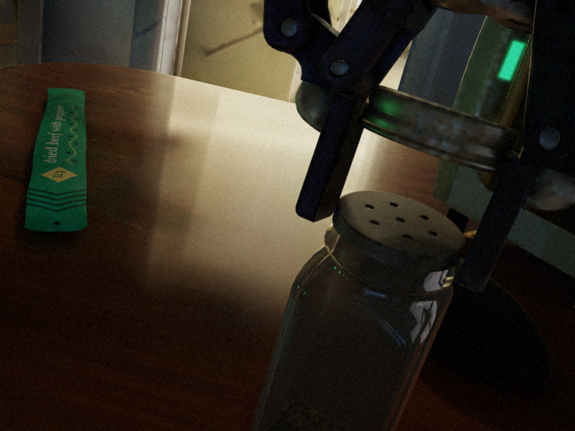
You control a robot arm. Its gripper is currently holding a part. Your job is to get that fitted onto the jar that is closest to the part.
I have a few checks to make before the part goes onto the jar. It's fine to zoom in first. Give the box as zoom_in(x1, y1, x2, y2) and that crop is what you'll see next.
zoom_in(290, 50, 560, 320)
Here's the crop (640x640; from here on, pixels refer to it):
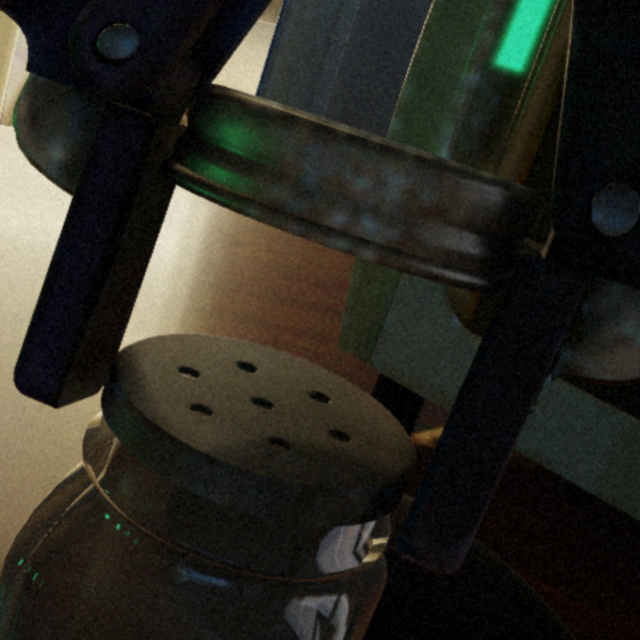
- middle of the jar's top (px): [264, 402]
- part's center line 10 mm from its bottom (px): [359, 151]
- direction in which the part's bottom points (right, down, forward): [-0.30, 0.92, 0.26]
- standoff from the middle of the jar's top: 23.7 mm
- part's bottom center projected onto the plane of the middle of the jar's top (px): [273, 398]
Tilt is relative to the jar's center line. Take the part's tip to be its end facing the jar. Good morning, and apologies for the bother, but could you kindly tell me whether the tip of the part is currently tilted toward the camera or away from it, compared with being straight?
Toward
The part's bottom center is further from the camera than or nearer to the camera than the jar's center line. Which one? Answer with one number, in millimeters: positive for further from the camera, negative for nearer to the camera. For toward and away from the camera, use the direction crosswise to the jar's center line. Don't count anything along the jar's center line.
+2.3
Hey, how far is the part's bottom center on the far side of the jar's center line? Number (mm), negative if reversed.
+2.3
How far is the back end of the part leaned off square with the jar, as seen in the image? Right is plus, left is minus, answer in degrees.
3°
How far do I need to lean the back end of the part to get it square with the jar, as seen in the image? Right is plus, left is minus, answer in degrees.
-3°
